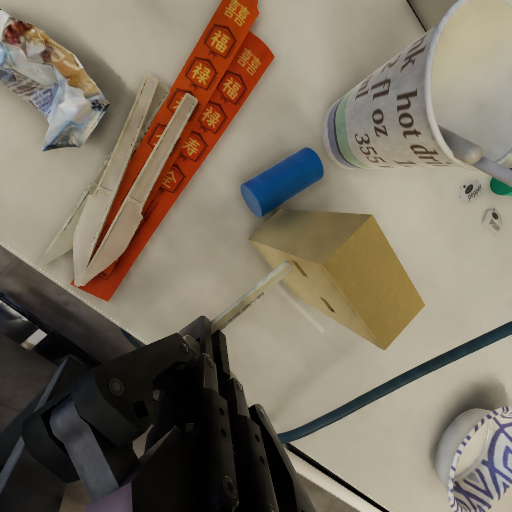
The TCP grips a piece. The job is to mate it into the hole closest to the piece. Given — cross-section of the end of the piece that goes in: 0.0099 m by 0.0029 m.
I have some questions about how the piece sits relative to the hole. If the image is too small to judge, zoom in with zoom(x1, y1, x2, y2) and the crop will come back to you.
zoom(230, 220, 330, 320)
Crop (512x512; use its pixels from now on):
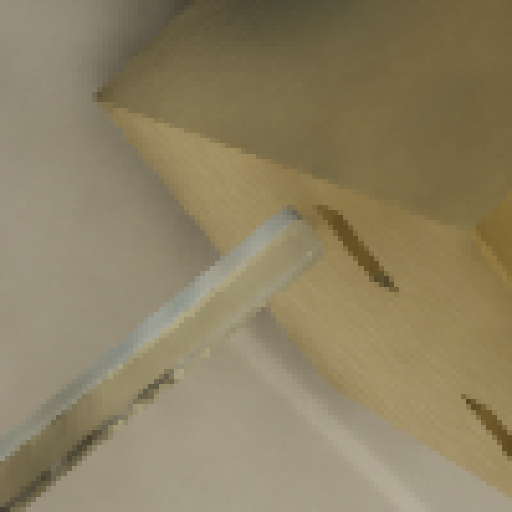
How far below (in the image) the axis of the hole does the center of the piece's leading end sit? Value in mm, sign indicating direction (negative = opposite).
-5.8
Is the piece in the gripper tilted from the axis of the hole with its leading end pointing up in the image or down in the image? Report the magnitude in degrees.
down, 5°
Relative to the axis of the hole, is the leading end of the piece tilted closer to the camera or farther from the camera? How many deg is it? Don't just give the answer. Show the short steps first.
If it were straight, the piece would be seen about 77° from end-on
It's seen about 87° from end-on
Its back end leans 87 - 77 = 10° farther from the camera, so its leading end points closer to the camera
Final answer: closer, 10°
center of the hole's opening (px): (356, 248)
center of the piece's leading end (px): (309, 227)
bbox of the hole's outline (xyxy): [310, 201, 403, 295]
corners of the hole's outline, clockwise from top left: (310, 201), (339, 212), (403, 295), (372, 281)
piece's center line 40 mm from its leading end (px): (61, 433)
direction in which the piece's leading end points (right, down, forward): [0.77, -0.64, -0.02]
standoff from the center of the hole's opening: 2.0 mm
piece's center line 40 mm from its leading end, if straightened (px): (75, 456)
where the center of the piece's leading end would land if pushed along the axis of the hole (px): (321, 216)
